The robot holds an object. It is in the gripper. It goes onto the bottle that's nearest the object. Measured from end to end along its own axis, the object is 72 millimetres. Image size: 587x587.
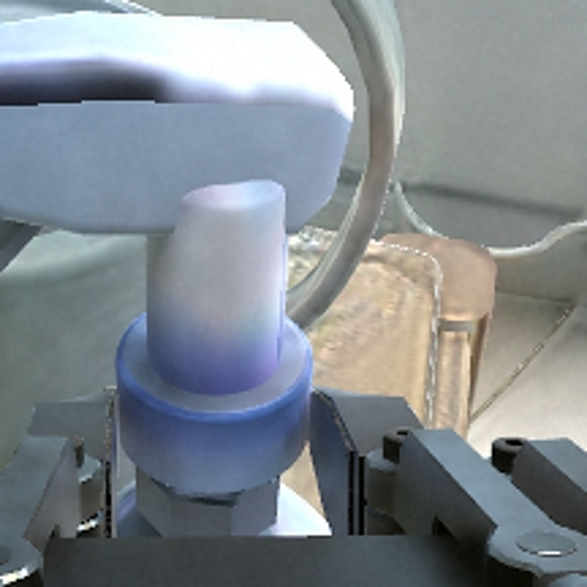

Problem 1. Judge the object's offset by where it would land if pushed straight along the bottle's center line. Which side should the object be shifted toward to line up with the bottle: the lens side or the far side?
the far side

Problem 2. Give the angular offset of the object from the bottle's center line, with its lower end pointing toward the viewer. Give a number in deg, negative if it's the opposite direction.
5

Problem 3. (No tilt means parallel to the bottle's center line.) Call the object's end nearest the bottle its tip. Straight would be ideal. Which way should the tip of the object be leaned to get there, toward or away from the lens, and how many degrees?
Away from the lens, 5°

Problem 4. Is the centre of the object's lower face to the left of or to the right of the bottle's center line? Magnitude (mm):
0 mm

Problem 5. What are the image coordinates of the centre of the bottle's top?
(210, 448)

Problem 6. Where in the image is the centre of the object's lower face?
(212, 424)

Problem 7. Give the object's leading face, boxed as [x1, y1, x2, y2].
[117, 363, 307, 493]

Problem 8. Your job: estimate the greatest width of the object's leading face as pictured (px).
191

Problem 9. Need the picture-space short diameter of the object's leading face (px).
130

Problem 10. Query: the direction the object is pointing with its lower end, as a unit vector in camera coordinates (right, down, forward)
[-0.01, 0.82, 0.57]

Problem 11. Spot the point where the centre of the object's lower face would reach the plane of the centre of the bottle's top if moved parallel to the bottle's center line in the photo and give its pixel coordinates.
(211, 463)

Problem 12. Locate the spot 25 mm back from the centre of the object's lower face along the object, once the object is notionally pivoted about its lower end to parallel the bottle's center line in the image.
(216, 315)

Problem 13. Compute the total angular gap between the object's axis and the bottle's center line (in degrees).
5
